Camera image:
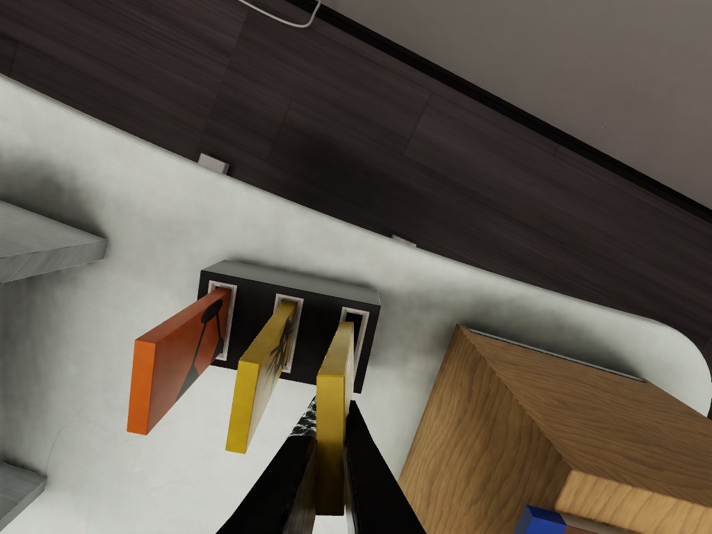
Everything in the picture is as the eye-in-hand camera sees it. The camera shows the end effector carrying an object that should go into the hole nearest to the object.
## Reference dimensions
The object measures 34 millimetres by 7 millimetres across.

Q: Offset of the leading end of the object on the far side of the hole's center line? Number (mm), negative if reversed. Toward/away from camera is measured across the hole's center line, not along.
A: 2.0

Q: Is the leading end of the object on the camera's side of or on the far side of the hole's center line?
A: Far side

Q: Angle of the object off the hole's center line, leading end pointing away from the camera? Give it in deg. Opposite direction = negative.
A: 12

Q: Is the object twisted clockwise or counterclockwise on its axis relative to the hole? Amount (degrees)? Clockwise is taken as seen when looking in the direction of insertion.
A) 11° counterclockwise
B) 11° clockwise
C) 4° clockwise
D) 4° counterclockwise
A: A

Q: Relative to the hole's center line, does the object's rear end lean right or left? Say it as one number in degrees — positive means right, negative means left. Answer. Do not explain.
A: -1

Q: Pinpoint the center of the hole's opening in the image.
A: (348, 346)

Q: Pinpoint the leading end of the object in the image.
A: (346, 355)

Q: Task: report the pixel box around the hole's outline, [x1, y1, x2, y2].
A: [331, 310, 365, 381]

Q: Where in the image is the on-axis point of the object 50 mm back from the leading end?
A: (340, 388)

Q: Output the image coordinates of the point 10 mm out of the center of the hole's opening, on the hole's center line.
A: (347, 355)

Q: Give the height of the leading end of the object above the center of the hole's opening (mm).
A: 6.1 mm

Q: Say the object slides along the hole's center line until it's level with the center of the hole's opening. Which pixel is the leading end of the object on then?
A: (347, 350)

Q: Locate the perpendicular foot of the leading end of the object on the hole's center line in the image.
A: (347, 351)
